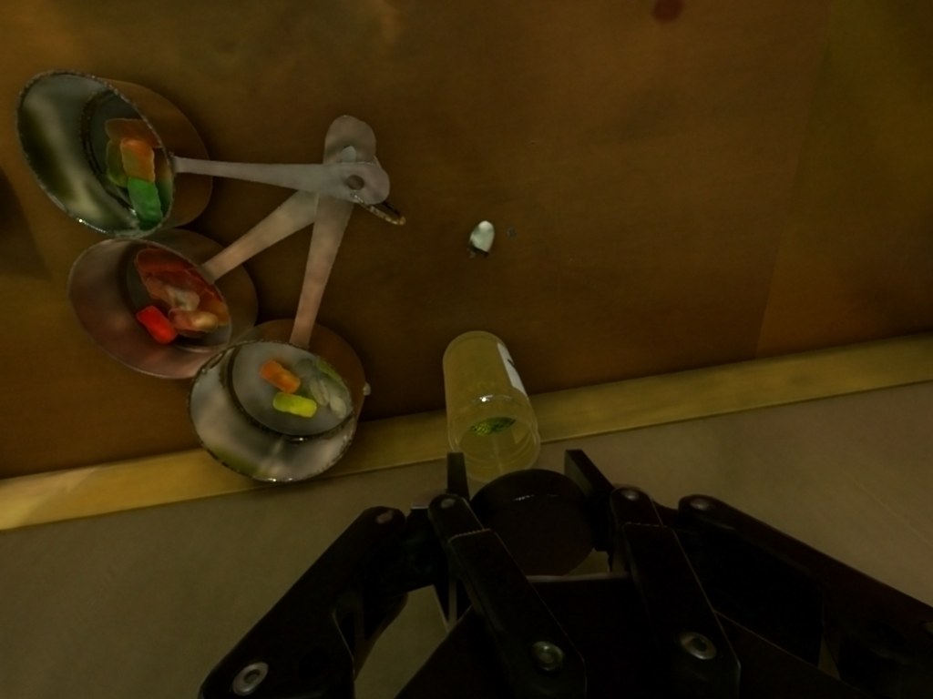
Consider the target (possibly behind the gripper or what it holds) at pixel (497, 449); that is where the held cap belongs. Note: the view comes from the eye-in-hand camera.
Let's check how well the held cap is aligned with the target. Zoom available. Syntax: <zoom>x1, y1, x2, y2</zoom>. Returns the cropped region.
<zoom>350, 310, 610, 570</zoom>
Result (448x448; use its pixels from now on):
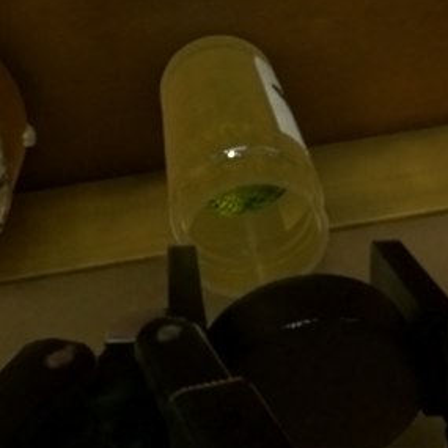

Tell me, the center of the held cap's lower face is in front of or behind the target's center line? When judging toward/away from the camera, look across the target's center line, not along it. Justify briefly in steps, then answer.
Leading end at (302, 354), target at (254, 240)
Gap along the axis ≈ 34.3 mm
Pushed straight on, it lands at (272, 244)
Its miss has a component of 8.3 px away from the viewer
Scale that way ≈ 3.08 px/mm
Offset = 8.3 / 3.08 = 2.7 mm
Answer: Behind

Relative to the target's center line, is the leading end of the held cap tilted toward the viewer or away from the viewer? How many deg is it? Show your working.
Leading end at (302, 354)
10 mm back along its center line: (314, 395)
If it were straight, that would be at (314, 395)
The difference has a component of 0.2 px away from the viewer
At about 3.47 px/mm, that's 0.2 / 3.47 = 0.1 mm
Its tail end leans asin(0.1 / 10) = 1° that way, so its leading end points toward the viewer
Answer: Toward, 1 degree
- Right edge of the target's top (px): (328, 221)
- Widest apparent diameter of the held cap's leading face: 212 px
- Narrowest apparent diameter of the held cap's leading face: 148 px
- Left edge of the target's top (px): (180, 258)
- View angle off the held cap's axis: 50 degrees
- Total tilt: 0 degrees
